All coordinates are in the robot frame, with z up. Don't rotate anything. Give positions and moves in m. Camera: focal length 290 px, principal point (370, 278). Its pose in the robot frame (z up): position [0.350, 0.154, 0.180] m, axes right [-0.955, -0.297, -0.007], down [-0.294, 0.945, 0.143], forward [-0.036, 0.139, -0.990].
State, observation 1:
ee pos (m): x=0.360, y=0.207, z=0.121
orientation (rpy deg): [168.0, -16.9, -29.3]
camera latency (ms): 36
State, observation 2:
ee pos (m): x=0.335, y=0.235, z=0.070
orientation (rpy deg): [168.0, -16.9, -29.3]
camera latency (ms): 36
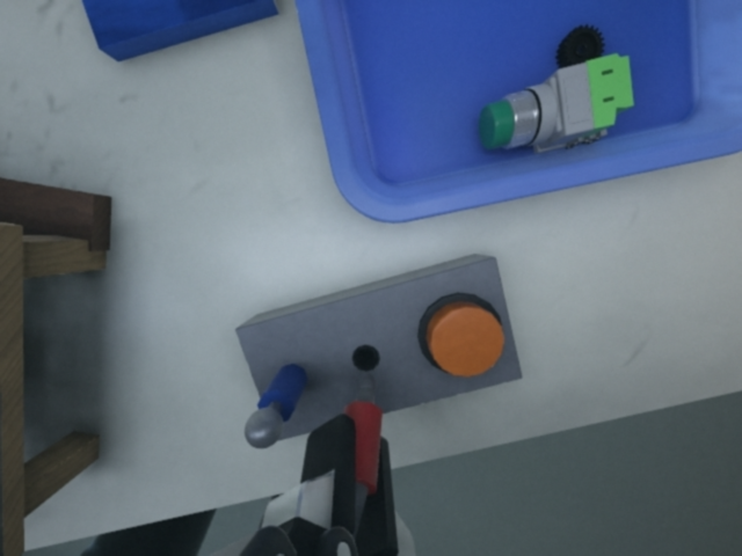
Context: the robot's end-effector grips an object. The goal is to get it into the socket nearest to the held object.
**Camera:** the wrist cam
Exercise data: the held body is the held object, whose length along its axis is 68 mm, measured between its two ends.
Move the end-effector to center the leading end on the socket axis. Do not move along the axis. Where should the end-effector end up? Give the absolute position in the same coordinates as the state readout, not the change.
x=0.337, y=0.235, z=0.070
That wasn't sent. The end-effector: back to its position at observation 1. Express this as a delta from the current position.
x=0.025, y=-0.028, z=0.051
